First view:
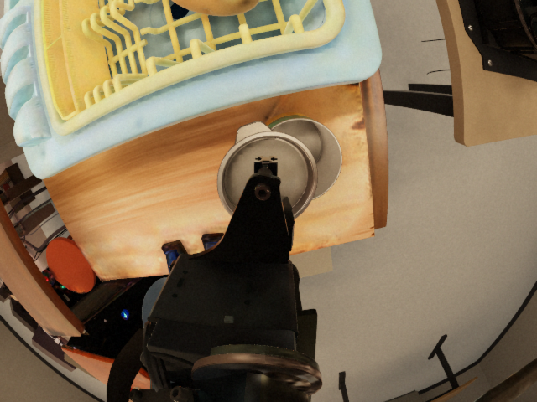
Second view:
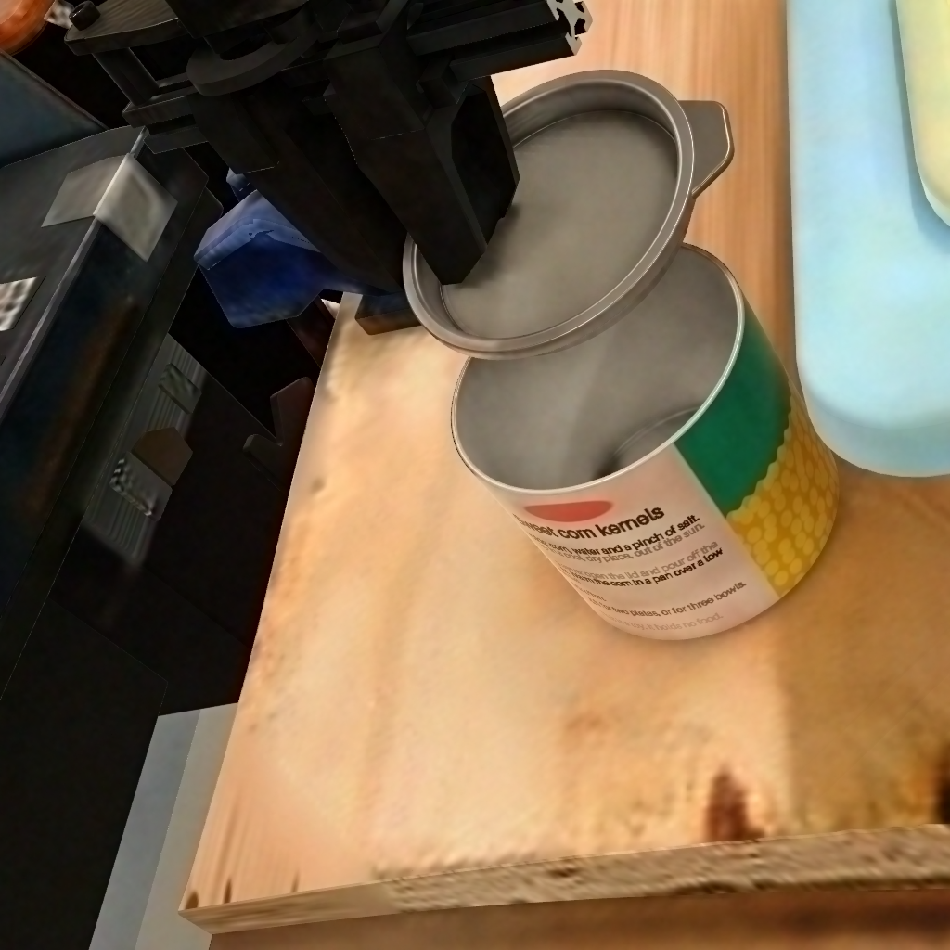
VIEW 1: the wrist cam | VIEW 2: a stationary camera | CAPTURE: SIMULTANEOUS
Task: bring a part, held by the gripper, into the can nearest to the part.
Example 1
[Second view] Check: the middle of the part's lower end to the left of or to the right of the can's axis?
right
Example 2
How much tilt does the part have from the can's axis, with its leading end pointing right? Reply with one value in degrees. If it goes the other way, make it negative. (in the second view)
5.8
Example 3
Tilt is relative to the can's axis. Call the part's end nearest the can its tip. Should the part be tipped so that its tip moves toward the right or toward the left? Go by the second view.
Its tip should move toward the left.
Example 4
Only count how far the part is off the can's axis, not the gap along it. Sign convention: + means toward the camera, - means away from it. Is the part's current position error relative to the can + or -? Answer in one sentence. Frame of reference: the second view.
The error is -.
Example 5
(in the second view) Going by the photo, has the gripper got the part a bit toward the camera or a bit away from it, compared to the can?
A bit away from the camera, 21 mm.
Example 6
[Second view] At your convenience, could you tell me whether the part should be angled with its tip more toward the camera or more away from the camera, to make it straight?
Toward
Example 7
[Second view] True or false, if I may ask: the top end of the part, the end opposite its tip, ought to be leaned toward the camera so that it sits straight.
False
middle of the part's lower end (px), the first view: [266, 178]
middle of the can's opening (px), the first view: [299, 162]
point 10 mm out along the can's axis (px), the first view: [302, 167]
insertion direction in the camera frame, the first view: [-0.02, -0.43, 0.90]
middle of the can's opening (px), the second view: [589, 360]
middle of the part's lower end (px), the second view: [562, 233]
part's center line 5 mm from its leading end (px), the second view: [549, 218]
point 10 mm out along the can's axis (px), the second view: [564, 325]
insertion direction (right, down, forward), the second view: [0.50, 0.57, 0.66]
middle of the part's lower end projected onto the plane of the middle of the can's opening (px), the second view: [589, 274]
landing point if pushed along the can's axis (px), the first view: [266, 172]
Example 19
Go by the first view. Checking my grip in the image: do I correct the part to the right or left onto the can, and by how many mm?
Right, 23 mm
